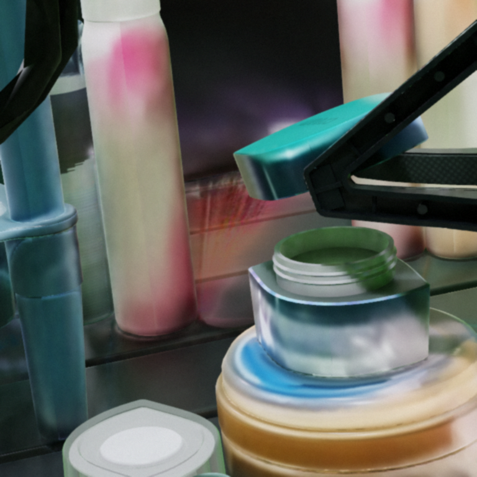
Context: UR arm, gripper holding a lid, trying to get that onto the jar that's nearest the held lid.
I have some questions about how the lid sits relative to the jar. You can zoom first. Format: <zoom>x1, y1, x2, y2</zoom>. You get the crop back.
<zoom>187, 0, 477, 290</zoom>
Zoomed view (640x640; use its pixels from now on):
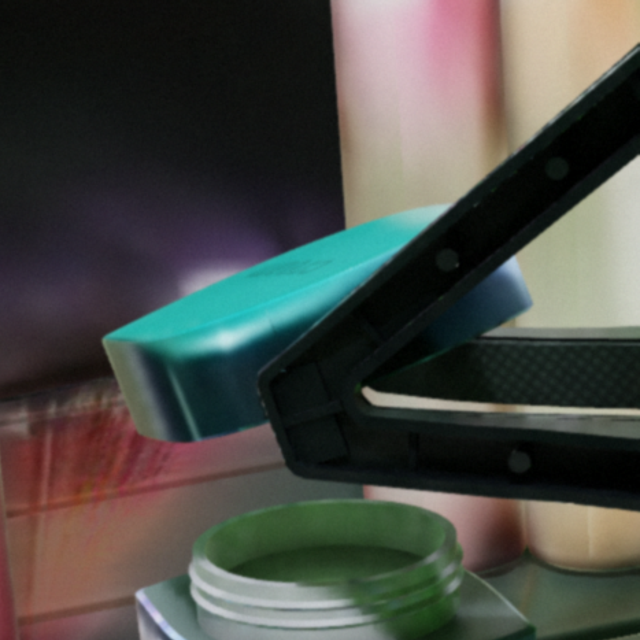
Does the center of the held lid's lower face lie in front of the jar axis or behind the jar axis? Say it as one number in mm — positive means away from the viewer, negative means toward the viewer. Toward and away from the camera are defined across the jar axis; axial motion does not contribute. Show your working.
Lower end at (330, 374), jar at (324, 541)
Gap along the axis ≈ 24.6 mm
Pushed straight on, it lands at (342, 550)
Its miss has a component of 10.7 px toward the viewer
Scale that way ≈ 2.46 px/mm
Offset = 10.7 / 2.46 = 4.3 mm
Answer: -4.3
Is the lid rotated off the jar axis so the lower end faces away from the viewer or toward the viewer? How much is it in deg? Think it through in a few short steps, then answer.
If it were straight, the lid would be seen about 74° from end-on
It's seen about 83° from end-on
Its tail end leans 83 - 74 = 9° away from the viewer, so its lower end points toward the viewer
Answer: 9° toward
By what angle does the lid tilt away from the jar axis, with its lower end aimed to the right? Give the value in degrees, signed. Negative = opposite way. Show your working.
Lower end at (330, 374)
10 mm back along its center line: (301, 303)
If it were straight, that would be at (325, 300)
The difference has a component of 23.6 px to the left
At about 7.7 px/mm, that's 23.6 / 7.7 = 3.1 mm
Its tail end leans asin(3.1 / 10) = 18° that way, so its lower end points to the right
Answer: 18
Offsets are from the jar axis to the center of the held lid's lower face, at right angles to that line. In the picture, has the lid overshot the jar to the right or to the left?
It has overshot to the right.
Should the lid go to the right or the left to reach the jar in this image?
The left
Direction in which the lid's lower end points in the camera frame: [0.38, 0.91, 0.15]
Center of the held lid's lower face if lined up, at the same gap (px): (312, 366)
